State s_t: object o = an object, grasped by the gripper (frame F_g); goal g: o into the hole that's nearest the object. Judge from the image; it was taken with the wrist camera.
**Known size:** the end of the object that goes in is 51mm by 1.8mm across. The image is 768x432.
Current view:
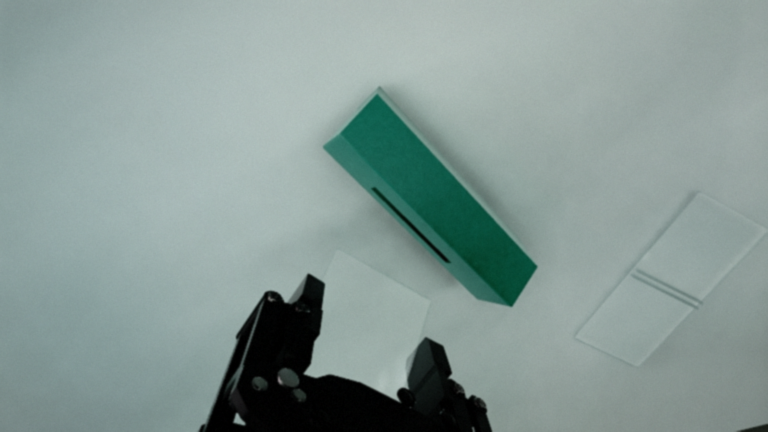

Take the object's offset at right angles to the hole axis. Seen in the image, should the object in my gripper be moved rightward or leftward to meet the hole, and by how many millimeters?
Leftward, 4.0 mm
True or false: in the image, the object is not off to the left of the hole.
True
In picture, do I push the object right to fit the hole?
No
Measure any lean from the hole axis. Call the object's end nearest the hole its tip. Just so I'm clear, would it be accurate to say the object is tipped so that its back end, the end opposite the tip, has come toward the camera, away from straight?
Yes
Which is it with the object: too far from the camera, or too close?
Too close to the camera, 7.9 mm.
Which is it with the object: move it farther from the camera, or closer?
Move it farther from the camera, 7.9 mm.
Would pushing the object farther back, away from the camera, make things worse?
No
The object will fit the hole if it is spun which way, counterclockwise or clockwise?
clockwise
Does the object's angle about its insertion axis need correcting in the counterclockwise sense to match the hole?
No.
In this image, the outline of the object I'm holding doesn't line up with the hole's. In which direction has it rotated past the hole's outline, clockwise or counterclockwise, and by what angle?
Counterclockwise, 7°.
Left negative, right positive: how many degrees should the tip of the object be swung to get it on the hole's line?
15°
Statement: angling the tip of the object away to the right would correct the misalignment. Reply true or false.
true
